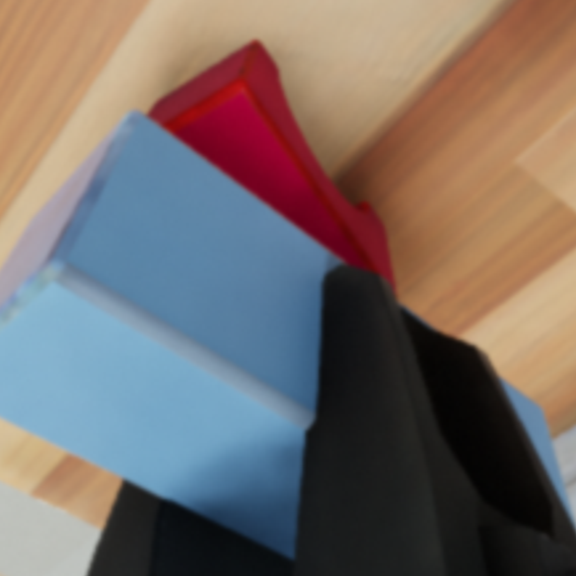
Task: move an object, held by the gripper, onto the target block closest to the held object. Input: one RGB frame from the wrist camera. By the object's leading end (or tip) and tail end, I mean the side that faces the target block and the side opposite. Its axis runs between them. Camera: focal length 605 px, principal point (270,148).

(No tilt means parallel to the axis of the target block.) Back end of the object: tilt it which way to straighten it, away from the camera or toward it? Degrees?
Toward the camera, 9°

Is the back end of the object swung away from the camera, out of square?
Yes

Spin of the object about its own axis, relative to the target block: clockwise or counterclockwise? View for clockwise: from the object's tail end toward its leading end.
Counterclockwise

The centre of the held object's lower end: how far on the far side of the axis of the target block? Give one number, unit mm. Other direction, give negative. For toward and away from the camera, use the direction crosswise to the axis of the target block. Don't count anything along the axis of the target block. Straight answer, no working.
-0.9

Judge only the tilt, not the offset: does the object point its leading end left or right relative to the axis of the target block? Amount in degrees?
0°

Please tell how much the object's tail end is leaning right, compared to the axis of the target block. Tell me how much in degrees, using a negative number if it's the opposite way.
0

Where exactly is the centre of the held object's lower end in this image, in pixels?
(306,318)

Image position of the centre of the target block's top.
(263,233)

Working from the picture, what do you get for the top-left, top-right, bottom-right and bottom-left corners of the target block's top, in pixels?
(113,156), (243,77), (401,303), (279,356)

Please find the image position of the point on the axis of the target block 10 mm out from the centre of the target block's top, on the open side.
(258,263)

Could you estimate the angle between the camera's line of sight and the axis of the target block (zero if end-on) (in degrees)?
35°

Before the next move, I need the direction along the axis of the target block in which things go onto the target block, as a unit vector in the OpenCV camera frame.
[0.08, -0.44, 0.89]

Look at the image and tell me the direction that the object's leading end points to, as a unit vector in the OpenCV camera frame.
[0.10, -0.58, 0.81]

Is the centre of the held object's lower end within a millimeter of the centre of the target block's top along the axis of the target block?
No

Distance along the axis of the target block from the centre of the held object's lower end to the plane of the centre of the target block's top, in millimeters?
24.4 mm

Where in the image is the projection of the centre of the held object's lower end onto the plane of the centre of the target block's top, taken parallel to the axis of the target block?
(309,234)

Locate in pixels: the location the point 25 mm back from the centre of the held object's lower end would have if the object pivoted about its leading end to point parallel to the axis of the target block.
(301,453)

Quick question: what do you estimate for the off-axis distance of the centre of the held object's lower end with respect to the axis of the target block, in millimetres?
9.3 mm
